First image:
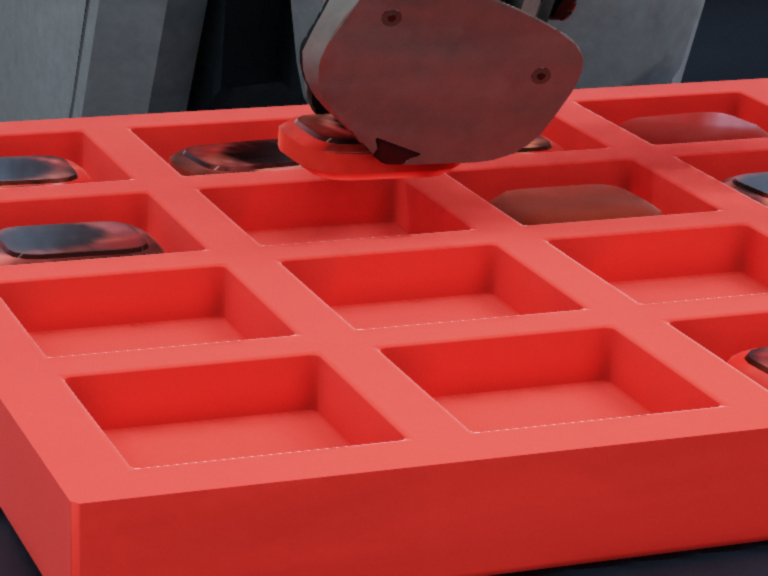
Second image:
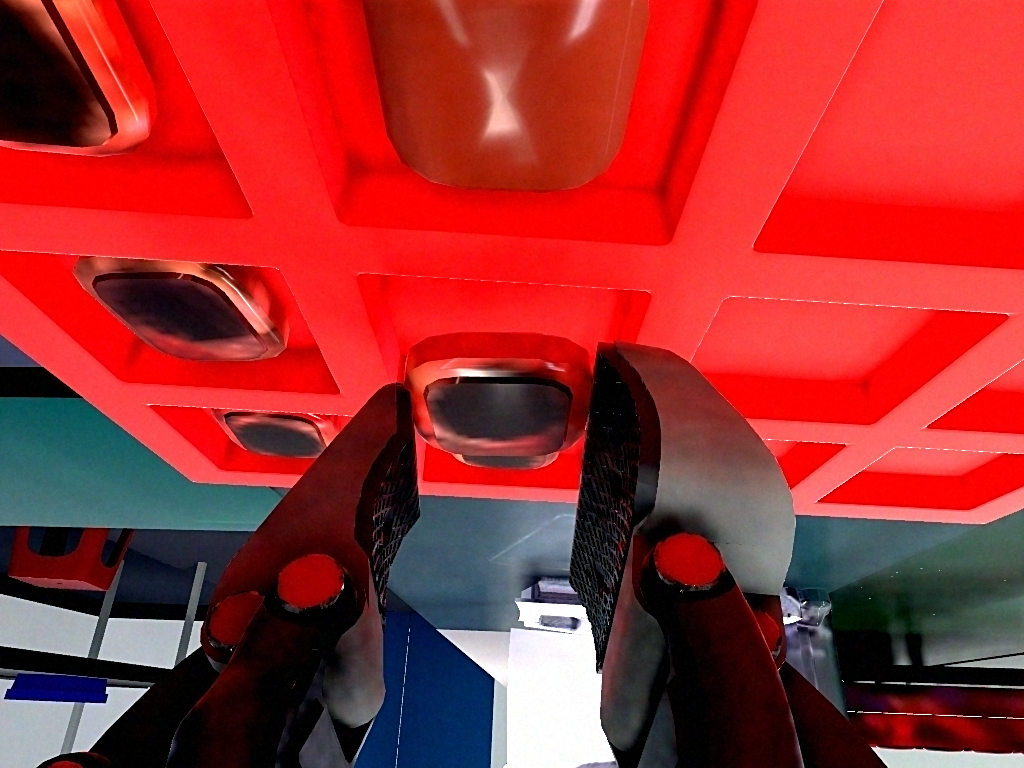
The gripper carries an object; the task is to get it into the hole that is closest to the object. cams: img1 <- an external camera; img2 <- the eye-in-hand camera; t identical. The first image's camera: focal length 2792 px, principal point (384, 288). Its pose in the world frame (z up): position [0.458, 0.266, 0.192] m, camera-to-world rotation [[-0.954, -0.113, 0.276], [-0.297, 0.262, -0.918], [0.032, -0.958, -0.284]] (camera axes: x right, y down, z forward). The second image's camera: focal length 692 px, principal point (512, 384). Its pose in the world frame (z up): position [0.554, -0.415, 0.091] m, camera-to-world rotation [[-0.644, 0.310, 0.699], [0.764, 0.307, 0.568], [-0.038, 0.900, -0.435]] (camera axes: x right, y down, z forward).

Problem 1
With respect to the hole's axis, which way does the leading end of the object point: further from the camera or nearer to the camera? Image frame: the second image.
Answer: further

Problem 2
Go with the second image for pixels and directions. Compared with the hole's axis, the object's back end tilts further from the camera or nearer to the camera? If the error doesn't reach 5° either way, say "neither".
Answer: neither

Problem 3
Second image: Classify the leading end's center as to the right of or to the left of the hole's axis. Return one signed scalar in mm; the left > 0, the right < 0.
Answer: 1

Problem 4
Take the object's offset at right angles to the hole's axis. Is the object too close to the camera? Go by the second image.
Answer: Yes.

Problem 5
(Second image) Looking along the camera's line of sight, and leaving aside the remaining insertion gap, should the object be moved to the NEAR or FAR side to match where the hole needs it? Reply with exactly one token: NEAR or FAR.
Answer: FAR
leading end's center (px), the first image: (368, 164)
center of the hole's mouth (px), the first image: (332, 208)
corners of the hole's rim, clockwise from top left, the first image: (191, 187), (396, 174), (479, 229), (262, 244)
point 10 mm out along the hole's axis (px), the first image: (333, 166)
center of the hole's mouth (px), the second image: (504, 354)
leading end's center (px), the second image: (500, 377)
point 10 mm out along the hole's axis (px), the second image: (501, 398)
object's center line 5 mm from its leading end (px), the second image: (499, 401)
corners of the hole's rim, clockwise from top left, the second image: (354, 274), (658, 289), (610, 411), (393, 401)
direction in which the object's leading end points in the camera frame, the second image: [0.01, -0.89, 0.46]
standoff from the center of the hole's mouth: 10 mm
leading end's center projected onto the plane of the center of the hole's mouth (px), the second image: (502, 332)
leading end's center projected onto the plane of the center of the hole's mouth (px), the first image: (367, 205)

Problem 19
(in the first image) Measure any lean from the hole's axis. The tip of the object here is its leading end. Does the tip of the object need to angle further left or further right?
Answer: Further right

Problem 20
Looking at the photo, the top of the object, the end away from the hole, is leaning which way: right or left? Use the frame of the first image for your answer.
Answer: right

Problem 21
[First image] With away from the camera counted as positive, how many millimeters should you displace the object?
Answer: -4 mm

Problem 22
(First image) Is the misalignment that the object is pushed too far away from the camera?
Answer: Yes
